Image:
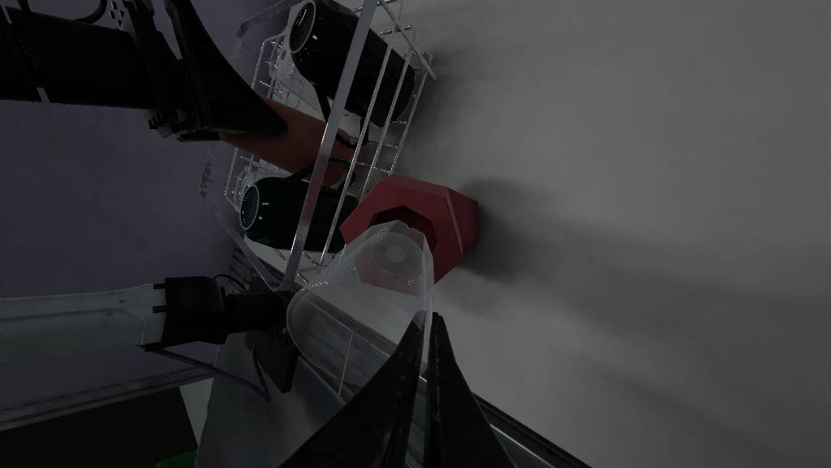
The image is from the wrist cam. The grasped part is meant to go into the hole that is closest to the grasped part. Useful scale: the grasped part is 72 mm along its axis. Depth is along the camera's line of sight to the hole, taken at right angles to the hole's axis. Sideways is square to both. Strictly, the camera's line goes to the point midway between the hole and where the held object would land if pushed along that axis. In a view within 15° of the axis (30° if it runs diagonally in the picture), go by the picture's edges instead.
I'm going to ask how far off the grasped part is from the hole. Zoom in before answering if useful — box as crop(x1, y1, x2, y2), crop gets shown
crop(260, 160, 490, 390)
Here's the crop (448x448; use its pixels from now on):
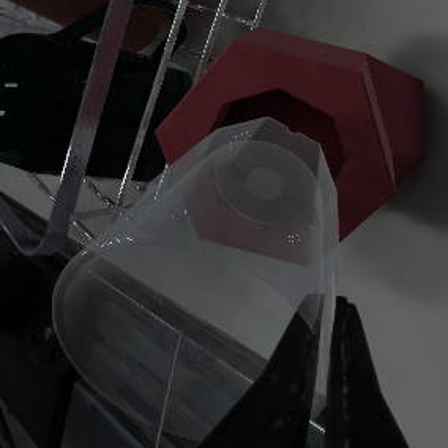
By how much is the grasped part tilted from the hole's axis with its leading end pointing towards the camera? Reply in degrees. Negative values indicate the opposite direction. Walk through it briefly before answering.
If it were straight, the grasped part would be seen about 26° from end-on
It's seen about 36° from end-on
Its back end leans 36 - 26 = 10° away from the camera, so its leading end points towards the camera
Final answer: 10
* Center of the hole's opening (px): (273, 162)
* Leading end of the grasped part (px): (266, 179)
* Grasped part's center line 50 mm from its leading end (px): (219, 284)
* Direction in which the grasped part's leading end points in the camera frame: [0.18, -0.47, 0.86]
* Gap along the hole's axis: 15.0 mm
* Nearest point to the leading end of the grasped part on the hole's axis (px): (265, 178)
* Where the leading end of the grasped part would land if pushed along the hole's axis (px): (274, 163)
